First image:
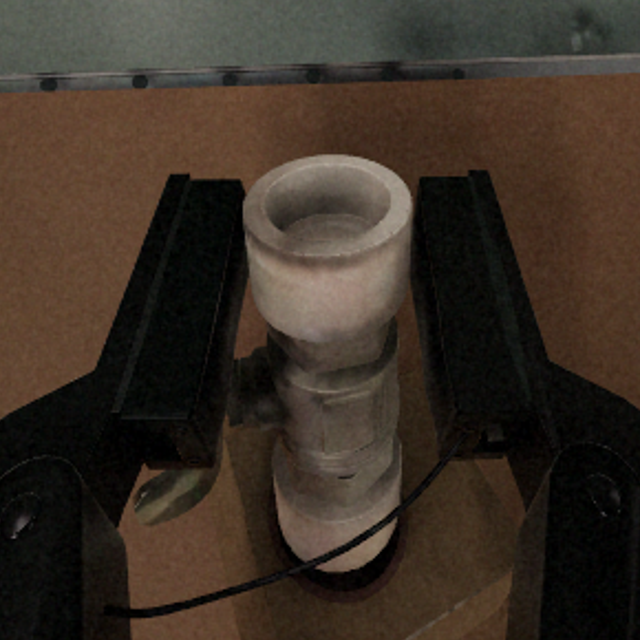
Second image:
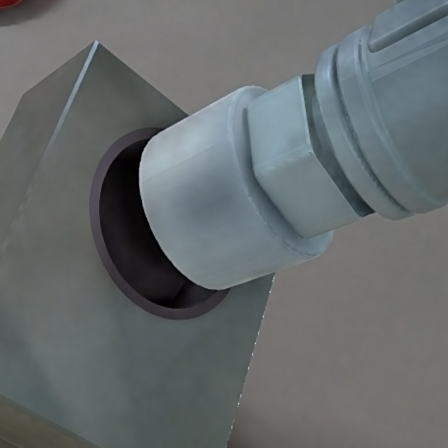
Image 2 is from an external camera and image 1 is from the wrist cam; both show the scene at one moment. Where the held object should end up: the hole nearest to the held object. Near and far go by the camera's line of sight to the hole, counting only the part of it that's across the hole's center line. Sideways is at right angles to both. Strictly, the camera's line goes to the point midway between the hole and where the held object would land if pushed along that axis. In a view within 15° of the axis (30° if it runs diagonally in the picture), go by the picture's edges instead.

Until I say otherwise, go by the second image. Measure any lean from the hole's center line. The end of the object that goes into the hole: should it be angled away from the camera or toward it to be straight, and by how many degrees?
Away from the camera, 13.9°
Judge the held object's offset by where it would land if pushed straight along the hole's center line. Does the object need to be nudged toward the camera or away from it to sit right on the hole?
Toward it
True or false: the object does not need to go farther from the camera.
True
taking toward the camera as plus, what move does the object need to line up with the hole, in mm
+1 mm
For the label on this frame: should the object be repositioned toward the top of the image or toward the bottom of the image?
Bottom
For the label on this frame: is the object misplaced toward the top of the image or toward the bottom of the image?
Top
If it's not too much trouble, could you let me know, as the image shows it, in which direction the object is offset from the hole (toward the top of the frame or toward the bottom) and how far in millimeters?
Toward the top of the frame, 1 mm
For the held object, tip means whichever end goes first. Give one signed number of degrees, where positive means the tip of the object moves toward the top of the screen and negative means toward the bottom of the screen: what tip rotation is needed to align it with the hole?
4.5
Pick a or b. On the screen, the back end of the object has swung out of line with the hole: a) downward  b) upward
b
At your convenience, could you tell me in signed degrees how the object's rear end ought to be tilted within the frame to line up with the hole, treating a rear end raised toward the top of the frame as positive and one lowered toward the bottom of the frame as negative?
-4.5°
